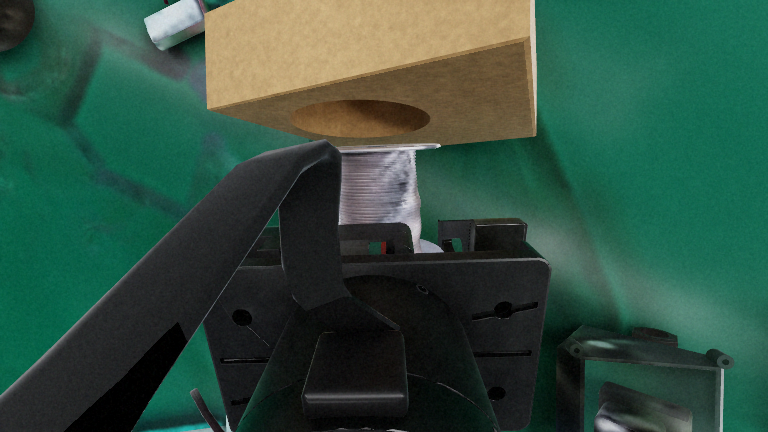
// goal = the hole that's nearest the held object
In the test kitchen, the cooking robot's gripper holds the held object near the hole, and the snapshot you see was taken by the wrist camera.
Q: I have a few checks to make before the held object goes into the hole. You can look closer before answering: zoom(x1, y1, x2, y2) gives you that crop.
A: zoom(200, 0, 510, 310)
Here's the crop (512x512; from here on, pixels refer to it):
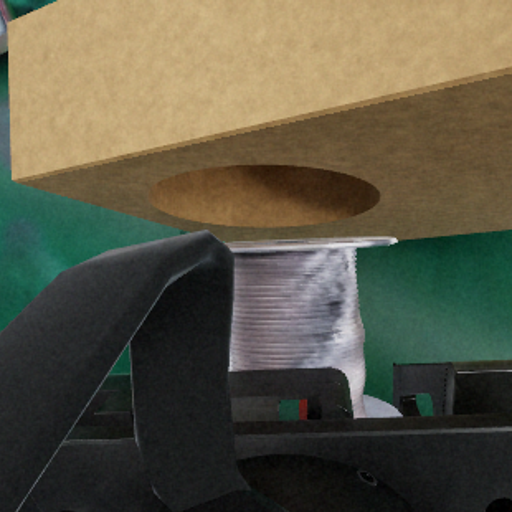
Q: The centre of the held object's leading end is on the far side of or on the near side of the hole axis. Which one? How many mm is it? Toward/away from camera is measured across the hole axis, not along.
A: Far side, 0.7 mm
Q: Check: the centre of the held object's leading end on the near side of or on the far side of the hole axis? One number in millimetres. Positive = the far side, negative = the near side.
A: 0.7
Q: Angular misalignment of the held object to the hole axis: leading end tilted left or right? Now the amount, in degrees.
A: Left, 2 degrees
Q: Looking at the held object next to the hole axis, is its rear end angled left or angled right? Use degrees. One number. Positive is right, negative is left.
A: 2
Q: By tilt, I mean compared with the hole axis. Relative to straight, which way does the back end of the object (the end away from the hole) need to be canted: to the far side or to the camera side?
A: Camera side
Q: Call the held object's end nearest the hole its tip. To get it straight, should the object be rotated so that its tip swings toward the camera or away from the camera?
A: Away from the camera
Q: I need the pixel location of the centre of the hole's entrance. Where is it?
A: [264, 202]
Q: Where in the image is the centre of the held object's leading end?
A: [283, 240]
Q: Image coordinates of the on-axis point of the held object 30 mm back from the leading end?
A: [287, 339]
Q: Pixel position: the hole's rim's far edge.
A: [266, 227]
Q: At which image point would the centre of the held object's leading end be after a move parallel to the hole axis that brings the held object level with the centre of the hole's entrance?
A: [283, 203]
